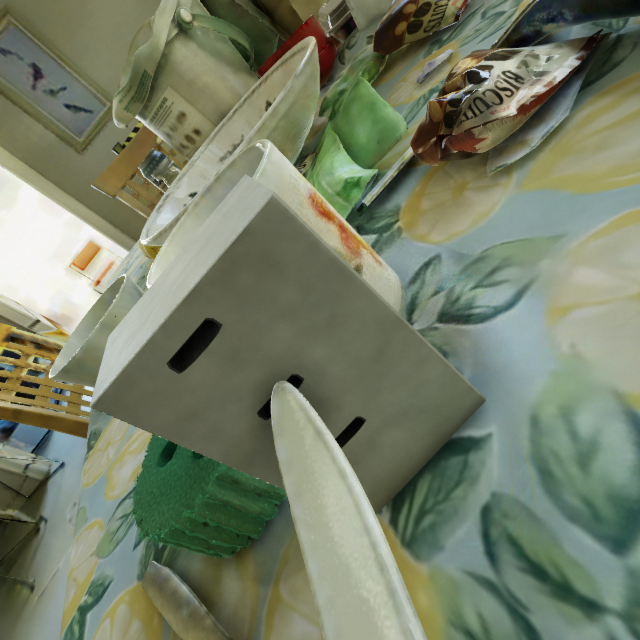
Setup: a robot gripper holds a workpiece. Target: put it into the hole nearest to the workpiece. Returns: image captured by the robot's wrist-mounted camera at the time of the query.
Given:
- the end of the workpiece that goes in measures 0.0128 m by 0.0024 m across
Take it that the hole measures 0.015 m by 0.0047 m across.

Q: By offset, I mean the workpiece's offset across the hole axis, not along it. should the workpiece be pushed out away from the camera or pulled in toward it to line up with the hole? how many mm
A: pushed out away from the camera, 6.6 mm
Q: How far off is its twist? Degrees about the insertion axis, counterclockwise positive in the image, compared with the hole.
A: -6
